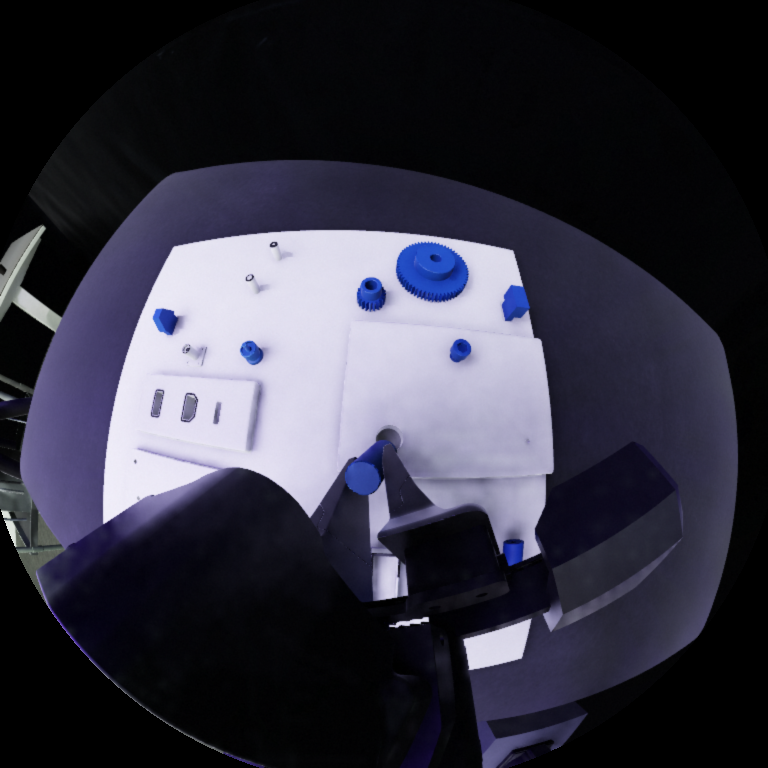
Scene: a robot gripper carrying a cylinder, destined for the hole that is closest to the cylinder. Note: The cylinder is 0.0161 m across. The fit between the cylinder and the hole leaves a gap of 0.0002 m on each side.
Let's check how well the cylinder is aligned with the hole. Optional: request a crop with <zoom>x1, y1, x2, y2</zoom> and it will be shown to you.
<zoom>320, 390, 440, 510</zoom>
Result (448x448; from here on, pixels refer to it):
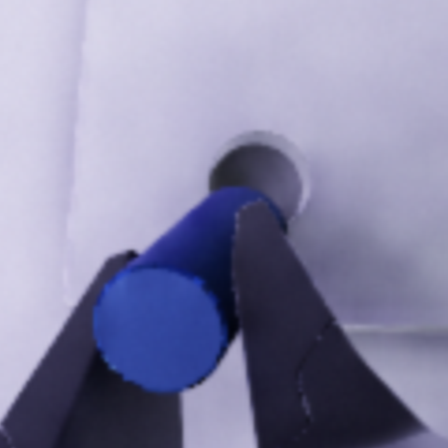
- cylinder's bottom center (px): (239, 234)
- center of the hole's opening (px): (260, 181)
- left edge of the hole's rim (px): (209, 181)
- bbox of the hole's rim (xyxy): [209, 131, 310, 231]
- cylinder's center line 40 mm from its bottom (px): (177, 307)
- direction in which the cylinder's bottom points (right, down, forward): [0.19, 0.01, 0.98]
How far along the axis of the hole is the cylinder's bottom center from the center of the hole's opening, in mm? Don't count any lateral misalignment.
Unclear when looking along the axis: roughly 0 to 15 mm. A look from the side would help.
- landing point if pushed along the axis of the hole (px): (238, 235)
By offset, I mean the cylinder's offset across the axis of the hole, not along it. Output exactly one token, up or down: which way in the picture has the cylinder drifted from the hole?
down
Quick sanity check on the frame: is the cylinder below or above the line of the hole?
Below
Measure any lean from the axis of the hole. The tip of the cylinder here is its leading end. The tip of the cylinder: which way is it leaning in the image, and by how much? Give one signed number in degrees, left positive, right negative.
-13°
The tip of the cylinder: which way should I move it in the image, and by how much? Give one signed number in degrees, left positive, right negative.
13°
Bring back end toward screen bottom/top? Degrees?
Toward screen top, 17°
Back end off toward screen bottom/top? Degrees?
Toward screen bottom, 17°
